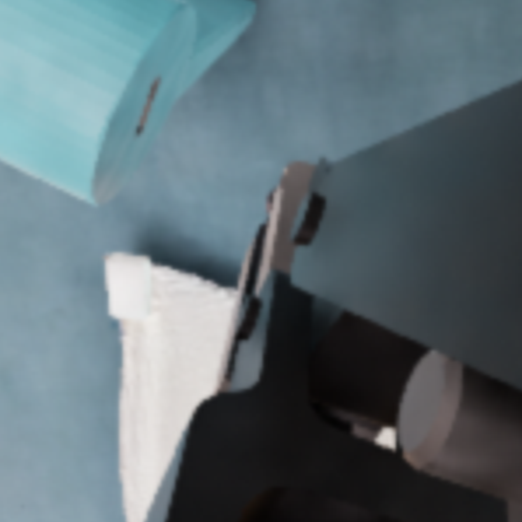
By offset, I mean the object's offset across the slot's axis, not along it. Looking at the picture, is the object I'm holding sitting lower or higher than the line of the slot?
lower
